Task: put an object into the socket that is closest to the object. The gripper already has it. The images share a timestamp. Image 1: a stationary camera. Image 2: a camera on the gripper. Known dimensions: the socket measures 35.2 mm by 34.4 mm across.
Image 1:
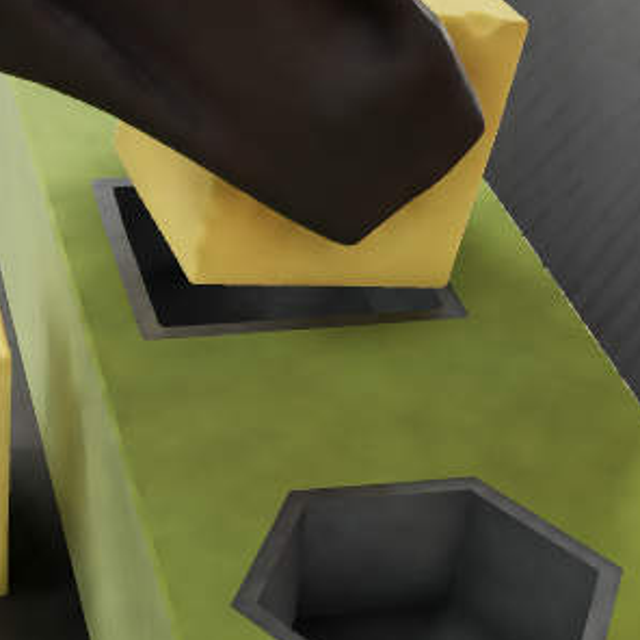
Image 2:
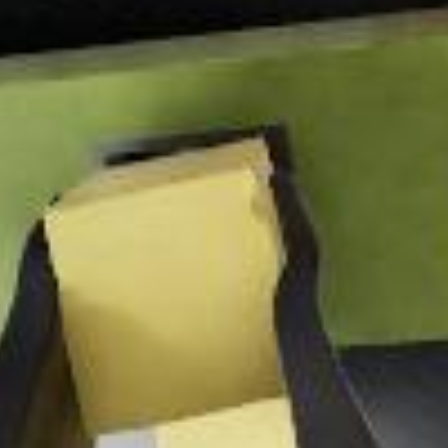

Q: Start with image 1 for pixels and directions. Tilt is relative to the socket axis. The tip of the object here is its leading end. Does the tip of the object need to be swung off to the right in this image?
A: Yes.

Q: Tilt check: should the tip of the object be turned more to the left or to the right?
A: right

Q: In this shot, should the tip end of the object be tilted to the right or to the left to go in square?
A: It should be tilted to the right.

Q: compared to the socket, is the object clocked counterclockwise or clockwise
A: counterclockwise

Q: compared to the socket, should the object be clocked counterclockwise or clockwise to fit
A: clockwise

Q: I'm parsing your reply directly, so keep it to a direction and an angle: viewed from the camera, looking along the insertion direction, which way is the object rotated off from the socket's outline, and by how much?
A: counterclockwise 6°

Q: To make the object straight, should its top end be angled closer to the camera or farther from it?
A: It should be angled closer to the camera.

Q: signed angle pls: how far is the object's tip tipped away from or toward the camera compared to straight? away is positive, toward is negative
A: -2°

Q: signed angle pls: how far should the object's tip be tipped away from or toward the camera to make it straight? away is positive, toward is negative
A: +2°
